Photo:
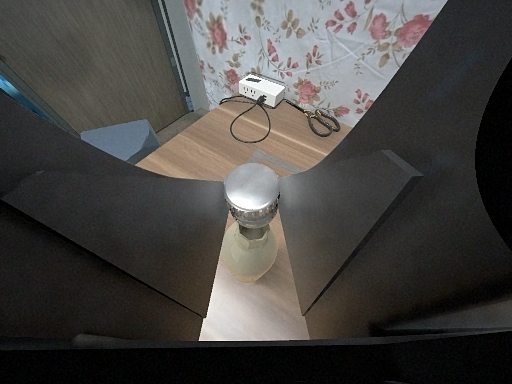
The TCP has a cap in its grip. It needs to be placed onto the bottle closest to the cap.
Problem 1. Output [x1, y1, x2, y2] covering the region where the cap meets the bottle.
[180, 160, 300, 280]
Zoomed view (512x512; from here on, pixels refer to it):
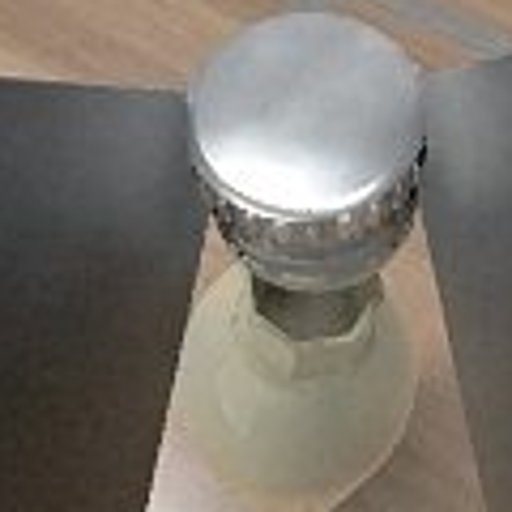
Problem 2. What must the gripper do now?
Swing the cap's back end 6° right and 3° to the far side, pivoting on its lower end. Shift the cap 0.1 cm right and 0.6 cm to the near side. Then push it straight on.
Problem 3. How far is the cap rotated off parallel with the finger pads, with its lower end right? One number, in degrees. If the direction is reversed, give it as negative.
-1
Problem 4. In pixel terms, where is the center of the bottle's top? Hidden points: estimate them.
(312, 278)
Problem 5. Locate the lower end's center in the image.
(316, 197)
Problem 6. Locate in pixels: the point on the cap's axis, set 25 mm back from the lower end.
(305, 118)
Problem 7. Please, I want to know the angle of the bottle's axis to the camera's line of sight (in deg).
21°
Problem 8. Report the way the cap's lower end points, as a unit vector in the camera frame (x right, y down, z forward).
[0.05, 0.50, 0.87]
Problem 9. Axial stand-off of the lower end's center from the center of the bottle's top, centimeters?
2.3 cm
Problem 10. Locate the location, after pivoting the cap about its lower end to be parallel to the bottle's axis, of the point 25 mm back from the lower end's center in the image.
(327, 113)
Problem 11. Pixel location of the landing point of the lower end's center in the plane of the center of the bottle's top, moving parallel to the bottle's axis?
(309, 250)
